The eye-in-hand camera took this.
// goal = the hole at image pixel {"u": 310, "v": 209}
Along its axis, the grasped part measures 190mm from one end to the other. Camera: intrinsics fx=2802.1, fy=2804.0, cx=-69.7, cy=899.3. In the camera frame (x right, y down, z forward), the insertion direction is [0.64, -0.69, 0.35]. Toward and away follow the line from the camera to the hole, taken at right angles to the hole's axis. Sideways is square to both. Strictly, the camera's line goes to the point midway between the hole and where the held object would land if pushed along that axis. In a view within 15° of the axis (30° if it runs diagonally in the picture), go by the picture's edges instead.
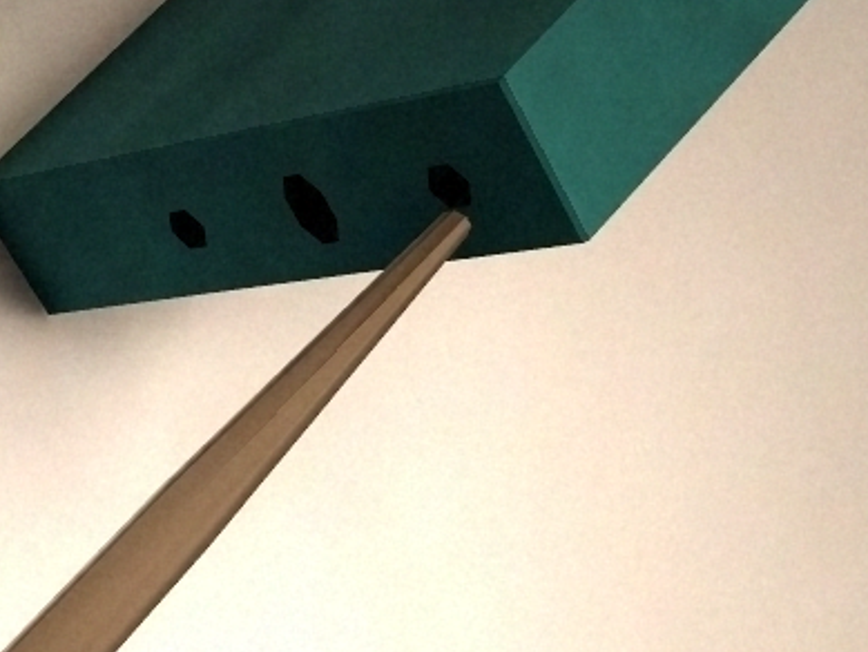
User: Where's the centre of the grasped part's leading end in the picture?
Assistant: [455, 223]
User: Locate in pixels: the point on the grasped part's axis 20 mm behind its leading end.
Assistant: [303, 388]
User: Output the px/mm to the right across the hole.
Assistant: 11.9
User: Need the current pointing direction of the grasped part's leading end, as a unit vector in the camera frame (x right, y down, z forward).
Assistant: [0.62, -0.69, 0.37]
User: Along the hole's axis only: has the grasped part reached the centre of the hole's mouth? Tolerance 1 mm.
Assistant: No
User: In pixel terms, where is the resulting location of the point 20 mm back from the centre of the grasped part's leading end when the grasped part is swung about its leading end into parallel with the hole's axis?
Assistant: [299, 389]
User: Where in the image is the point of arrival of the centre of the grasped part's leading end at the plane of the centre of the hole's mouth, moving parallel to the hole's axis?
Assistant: [518, 156]
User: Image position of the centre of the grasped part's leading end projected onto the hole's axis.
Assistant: [250, 271]
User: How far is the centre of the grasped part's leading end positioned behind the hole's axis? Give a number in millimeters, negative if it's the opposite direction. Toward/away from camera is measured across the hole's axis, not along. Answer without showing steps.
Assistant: -23
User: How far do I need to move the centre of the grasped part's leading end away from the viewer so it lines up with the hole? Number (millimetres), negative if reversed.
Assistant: 23
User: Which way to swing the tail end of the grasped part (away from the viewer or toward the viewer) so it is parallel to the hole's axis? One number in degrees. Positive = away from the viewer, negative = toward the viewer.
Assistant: 1.1
